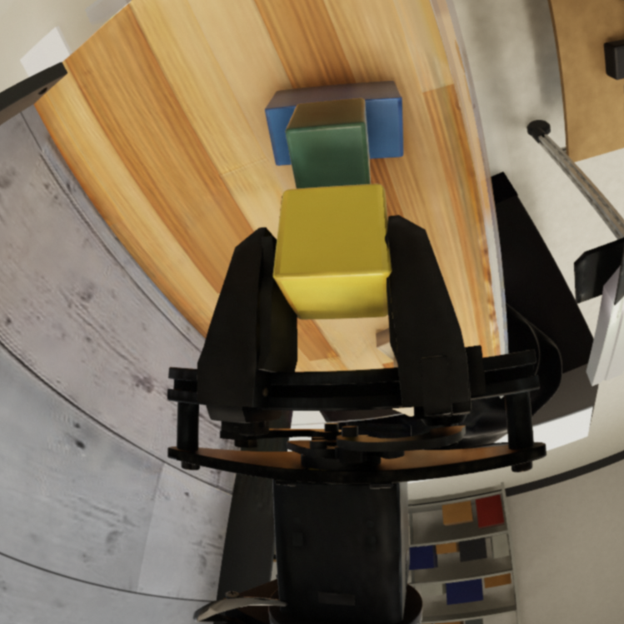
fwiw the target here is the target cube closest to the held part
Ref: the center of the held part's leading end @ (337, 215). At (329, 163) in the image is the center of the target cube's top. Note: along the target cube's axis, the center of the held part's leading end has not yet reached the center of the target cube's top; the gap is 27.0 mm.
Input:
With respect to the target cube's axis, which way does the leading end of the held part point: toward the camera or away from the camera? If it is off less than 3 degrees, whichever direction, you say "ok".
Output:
Toward
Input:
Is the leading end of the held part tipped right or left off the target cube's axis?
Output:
Left
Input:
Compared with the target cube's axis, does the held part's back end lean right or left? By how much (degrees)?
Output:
4 degrees right
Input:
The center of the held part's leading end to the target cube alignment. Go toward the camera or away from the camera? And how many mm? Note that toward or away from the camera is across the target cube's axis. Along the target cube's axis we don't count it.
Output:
4 mm toward
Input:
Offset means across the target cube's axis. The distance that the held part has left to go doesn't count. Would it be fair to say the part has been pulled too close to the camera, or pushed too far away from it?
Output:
pushed
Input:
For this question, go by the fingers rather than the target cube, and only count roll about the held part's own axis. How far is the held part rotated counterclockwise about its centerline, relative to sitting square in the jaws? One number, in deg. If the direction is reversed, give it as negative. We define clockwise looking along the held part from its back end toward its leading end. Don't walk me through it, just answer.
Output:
-6
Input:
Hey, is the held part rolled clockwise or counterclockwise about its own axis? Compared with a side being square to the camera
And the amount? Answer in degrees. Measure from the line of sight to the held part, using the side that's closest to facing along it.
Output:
7 degrees counterclockwise
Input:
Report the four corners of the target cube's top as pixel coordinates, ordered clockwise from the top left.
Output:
(283, 130), (365, 122), (371, 195), (297, 200)
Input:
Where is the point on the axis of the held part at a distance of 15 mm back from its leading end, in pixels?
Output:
(337, 257)
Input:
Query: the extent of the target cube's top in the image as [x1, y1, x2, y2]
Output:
[283, 122, 371, 200]
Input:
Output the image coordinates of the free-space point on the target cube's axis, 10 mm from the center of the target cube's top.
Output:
(327, 177)
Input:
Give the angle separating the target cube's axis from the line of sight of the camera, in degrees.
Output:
28
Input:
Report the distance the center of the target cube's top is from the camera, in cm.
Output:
13.9 cm
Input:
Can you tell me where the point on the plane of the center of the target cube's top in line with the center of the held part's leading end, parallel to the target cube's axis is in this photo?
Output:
(341, 173)
